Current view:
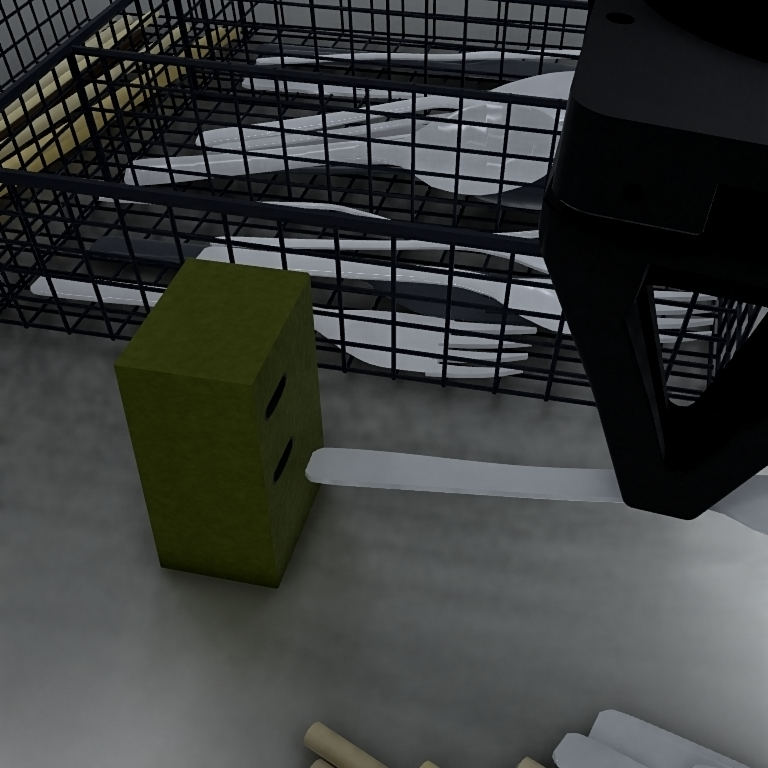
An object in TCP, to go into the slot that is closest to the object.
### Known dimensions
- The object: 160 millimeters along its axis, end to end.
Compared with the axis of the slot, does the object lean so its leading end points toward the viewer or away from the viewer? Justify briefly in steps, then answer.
If it were straight, the object would be seen about 75° from end-on
It's seen about 70° from end-on
Its back end leans 75 - 70 = 5° toward the viewer, so its leading end points away from the viewer
Final answer: Away
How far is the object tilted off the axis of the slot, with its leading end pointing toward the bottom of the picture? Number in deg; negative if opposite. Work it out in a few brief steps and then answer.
Leading end at (309, 463)
50 mm back along its center line: (533, 480)
If it were straight, that would be at (533, 499)
The difference has a component of 18.5 px toward the top of the picture
At about 4.73 px/mm, that's 18.5 / 4.73 = 3.9 mm
Its back end leans asin(3.9 / 50) = 4° that way, so its leading end points toward the bottom of the picture
Final answer: 4
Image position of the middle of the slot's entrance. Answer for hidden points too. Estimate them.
(283, 461)
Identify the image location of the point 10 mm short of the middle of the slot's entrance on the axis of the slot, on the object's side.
(326, 468)
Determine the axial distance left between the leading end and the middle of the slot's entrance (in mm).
6.0 mm
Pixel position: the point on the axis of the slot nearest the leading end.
(309, 465)
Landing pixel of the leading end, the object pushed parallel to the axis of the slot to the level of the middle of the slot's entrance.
(283, 459)
